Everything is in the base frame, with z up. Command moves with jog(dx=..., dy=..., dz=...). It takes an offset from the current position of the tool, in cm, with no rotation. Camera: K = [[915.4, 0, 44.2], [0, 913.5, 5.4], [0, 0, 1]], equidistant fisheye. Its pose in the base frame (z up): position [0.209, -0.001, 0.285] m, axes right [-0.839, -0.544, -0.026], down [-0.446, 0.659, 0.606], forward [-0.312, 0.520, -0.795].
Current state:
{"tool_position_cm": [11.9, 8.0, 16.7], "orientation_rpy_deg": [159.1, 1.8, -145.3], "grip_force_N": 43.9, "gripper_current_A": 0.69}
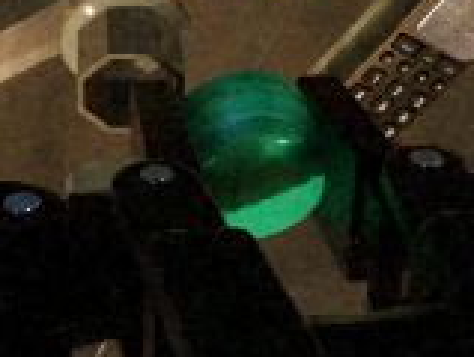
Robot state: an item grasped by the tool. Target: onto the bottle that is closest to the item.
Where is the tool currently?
[11.9, 8.0, 16.7]
